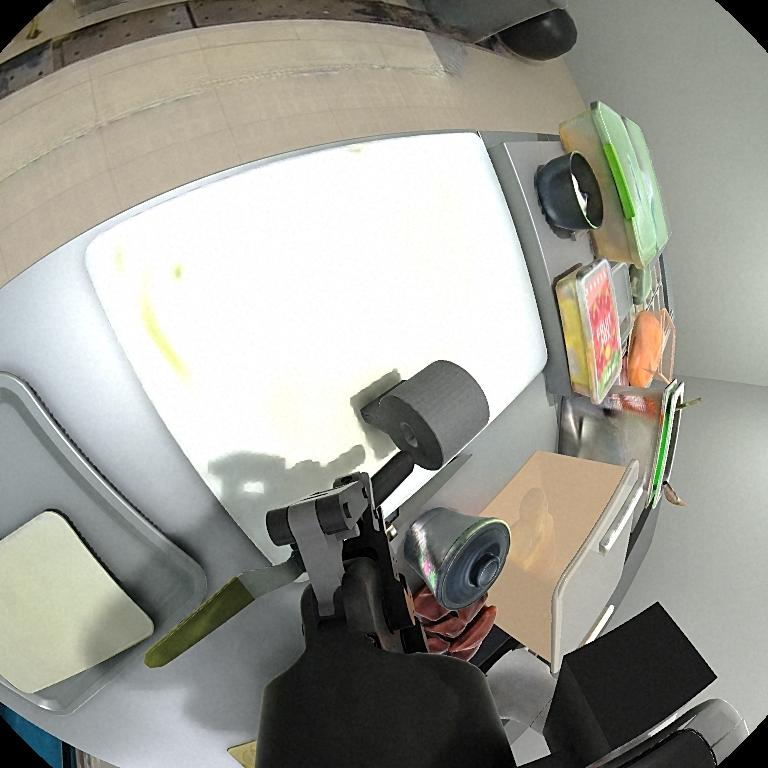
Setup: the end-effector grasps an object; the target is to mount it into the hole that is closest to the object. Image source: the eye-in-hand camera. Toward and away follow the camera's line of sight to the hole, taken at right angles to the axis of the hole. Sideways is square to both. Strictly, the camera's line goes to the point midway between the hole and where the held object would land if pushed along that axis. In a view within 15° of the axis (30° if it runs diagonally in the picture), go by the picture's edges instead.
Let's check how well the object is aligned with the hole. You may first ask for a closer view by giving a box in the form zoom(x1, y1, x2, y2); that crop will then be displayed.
zoom(370, 410, 470, 510)
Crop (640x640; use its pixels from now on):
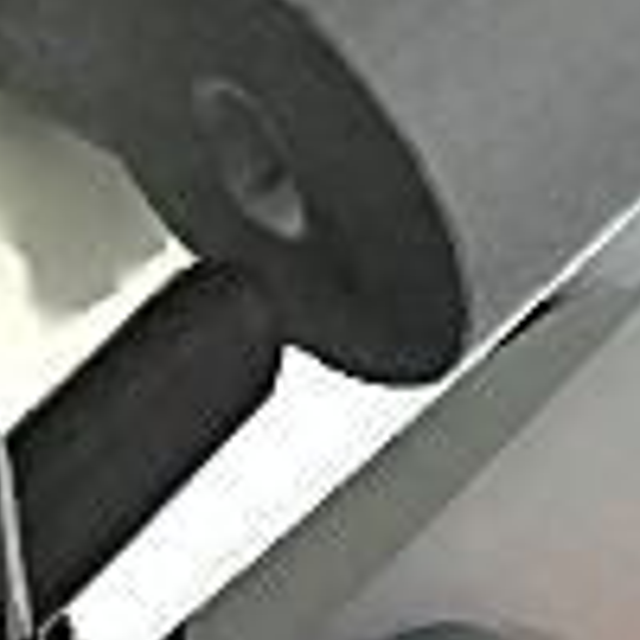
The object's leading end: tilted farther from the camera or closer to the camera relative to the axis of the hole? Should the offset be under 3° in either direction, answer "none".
Farther
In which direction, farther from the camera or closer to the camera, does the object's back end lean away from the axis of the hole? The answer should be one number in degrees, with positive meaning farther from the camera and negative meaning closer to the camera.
-16
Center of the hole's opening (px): (250, 159)
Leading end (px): (254, 303)
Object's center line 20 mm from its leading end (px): (140, 417)
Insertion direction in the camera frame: [0.74, -0.50, 0.44]
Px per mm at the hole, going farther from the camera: 4.0
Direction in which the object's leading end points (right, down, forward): [0.60, -0.43, 0.67]
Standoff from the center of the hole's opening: 7.4 mm
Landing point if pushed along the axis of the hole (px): (304, 262)
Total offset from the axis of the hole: 13.2 mm
